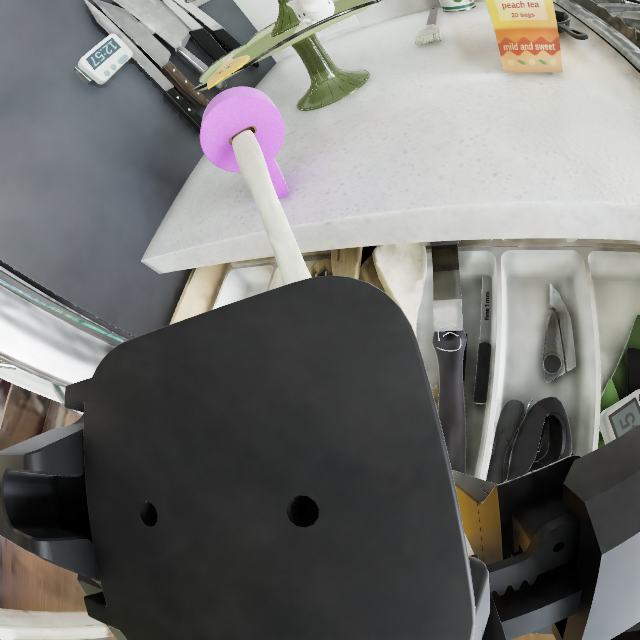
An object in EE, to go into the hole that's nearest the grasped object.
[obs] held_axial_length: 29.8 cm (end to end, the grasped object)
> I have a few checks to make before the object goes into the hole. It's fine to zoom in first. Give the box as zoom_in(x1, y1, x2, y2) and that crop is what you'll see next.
zoom_in(180, 80, 280, 180)
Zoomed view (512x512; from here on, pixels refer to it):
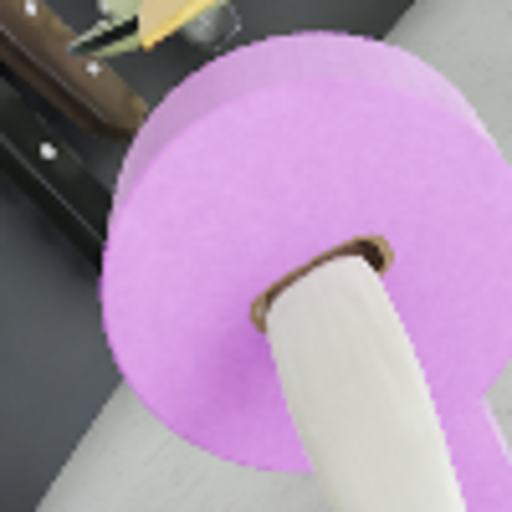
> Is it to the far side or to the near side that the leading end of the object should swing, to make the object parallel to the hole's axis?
Far side
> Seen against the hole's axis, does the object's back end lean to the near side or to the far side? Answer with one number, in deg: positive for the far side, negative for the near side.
14
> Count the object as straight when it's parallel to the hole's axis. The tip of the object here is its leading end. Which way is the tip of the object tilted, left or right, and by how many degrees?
Left, 5 degrees
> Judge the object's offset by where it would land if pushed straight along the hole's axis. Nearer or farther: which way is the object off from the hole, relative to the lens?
Nearer
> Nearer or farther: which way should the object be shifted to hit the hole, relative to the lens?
Farther
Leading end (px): (314,281)
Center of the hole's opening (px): (320,284)
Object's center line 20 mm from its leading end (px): (338,348)
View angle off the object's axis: 34°
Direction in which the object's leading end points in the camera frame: [-0.34, -0.87, 0.35]
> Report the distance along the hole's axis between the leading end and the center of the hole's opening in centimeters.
Can't tell exactly from this far: about 0.00 to 2.40 cm. A closer look would help.
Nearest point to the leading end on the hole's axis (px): (326,314)
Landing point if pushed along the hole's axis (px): (308,252)
